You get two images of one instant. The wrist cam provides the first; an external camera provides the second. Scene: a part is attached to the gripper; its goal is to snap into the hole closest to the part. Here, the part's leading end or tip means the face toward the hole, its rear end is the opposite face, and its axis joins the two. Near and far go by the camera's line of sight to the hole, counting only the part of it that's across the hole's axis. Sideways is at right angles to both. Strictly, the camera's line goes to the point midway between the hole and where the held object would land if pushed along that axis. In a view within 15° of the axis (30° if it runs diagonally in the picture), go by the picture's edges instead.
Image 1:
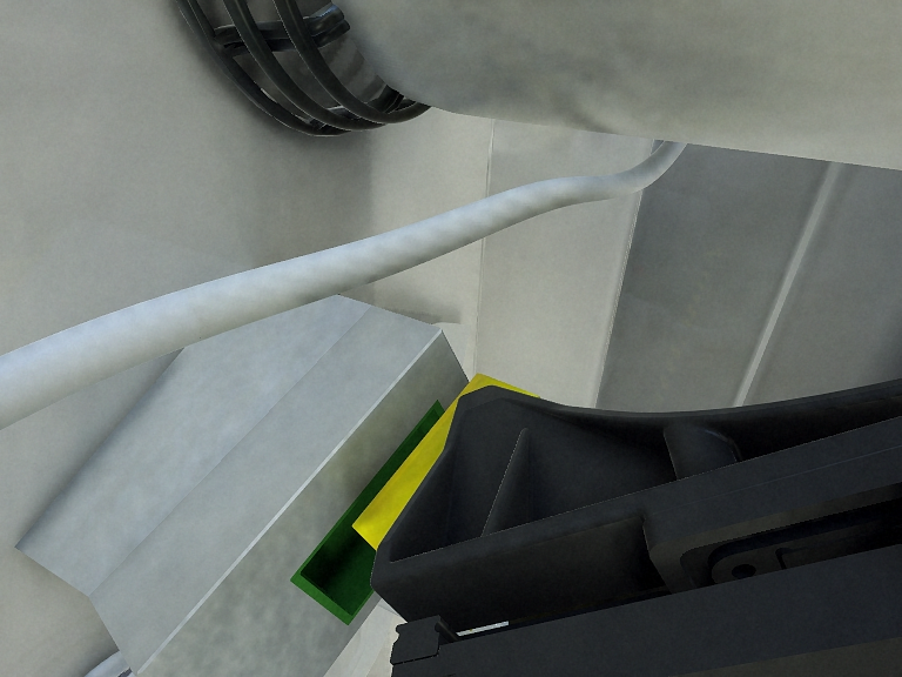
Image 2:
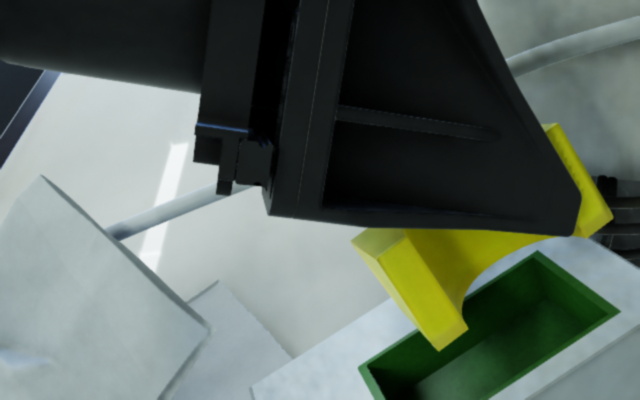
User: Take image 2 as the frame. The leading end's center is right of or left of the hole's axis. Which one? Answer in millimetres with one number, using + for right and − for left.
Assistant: 14.5

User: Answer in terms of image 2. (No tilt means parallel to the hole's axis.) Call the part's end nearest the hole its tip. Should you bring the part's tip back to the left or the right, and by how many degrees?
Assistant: The left, 8°

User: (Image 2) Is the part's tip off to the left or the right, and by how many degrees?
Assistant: The right, 8°
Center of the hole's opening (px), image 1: [393, 511]
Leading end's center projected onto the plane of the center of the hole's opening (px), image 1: [417, 459]
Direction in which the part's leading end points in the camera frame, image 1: [-0.56, -0.11, 0.82]
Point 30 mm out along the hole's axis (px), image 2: [443, 270]
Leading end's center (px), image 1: [443, 473]
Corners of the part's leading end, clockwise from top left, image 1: [476, 372], [521, 430], [409, 578], [348, 525]
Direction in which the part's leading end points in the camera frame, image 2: [0.56, 0.79, 0.24]

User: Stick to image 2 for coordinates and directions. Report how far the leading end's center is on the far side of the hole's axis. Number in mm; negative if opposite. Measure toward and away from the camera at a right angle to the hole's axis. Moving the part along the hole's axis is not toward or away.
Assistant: 11.6

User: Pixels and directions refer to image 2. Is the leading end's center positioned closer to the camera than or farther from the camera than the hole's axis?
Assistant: Farther

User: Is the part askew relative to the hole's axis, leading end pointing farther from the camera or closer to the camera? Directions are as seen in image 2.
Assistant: Closer

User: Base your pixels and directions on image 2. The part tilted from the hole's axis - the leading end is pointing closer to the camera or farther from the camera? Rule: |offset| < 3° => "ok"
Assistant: Closer
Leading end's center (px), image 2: [500, 269]
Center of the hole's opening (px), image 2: [478, 341]

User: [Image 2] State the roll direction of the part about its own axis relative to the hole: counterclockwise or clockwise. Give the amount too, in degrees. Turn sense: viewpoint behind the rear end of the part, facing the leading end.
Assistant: 2° counterclockwise

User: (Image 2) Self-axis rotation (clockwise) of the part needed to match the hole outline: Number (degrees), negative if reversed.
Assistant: 2
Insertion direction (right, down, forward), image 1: [-0.72, -0.25, 0.65]
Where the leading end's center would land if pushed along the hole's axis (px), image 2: [511, 297]
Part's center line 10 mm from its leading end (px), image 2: [483, 243]
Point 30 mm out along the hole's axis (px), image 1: [459, 555]
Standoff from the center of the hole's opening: 12.2 mm
